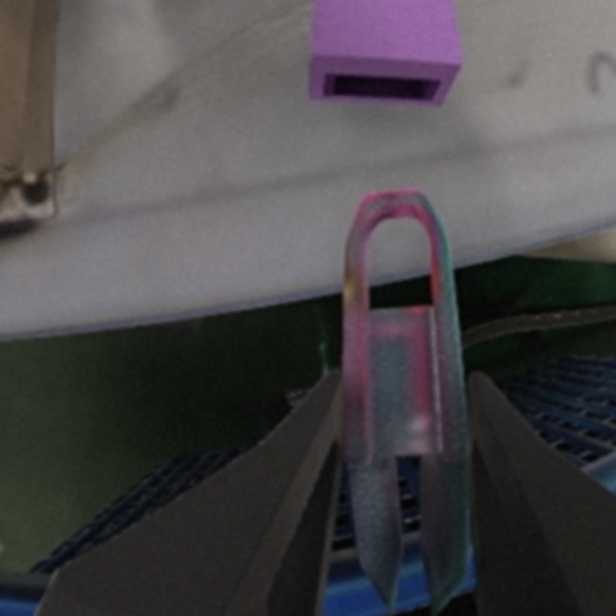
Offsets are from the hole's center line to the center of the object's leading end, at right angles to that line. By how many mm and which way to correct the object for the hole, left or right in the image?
2.3 mm left

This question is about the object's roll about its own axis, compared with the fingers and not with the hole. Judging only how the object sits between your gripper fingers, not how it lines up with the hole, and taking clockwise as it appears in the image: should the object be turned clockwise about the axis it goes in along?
Yes

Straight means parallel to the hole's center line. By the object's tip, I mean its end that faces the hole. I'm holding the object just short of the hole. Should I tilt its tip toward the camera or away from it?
Toward the camera.

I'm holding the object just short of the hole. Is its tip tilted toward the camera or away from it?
Away from the camera.

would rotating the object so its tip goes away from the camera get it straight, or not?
no

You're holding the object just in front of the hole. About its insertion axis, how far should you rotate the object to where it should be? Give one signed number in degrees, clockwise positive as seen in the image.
+18°

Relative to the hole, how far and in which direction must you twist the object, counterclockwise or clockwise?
Twist it 18° clockwise.

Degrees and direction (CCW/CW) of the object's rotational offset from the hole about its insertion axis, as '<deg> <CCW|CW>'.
18 CCW
